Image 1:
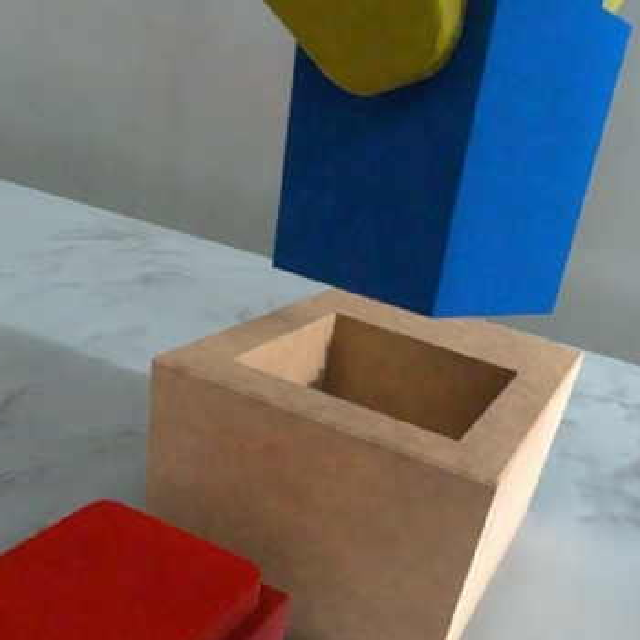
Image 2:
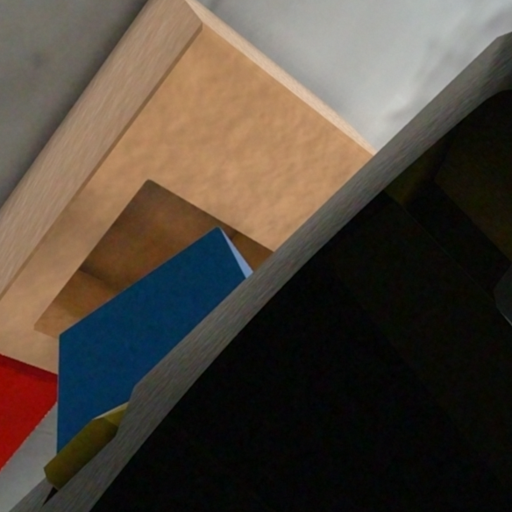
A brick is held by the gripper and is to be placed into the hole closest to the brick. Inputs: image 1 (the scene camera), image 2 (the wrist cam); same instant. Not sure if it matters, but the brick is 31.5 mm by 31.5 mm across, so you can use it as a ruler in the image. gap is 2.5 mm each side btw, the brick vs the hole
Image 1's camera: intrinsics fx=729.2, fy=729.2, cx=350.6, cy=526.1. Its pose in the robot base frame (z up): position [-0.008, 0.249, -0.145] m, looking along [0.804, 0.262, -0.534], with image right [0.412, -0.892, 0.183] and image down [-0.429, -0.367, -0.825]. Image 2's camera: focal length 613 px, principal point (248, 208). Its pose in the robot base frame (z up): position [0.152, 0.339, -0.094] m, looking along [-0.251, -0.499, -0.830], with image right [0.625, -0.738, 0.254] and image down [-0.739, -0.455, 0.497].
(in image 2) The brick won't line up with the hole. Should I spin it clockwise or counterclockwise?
Spin it 20° counterclockwise.
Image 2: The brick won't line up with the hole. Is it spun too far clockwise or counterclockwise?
It's spun 20° too far clockwise.
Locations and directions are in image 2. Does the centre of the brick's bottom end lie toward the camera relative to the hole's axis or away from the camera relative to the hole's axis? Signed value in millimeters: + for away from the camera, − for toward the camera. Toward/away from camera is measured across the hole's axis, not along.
0
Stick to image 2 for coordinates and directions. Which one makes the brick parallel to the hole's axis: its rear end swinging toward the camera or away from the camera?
away
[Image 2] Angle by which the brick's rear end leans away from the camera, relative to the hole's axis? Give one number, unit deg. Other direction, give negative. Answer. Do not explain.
-6
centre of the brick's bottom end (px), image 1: (414, 291)
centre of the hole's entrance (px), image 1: (387, 366)
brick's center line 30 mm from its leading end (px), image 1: (458, 64)
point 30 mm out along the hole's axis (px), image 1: (431, 165)
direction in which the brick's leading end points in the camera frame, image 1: [-0.16, 0.88, 0.44]
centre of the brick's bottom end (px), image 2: (191, 340)
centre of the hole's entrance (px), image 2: (170, 296)
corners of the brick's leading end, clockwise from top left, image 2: (57, 334), (218, 224), (307, 345), (167, 440)
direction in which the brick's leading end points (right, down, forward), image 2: [-0.26, -0.40, 0.88]
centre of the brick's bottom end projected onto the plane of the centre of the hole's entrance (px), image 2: (179, 296)
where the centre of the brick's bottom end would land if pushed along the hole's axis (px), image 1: (397, 367)
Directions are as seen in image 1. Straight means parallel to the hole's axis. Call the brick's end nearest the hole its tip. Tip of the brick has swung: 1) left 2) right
2
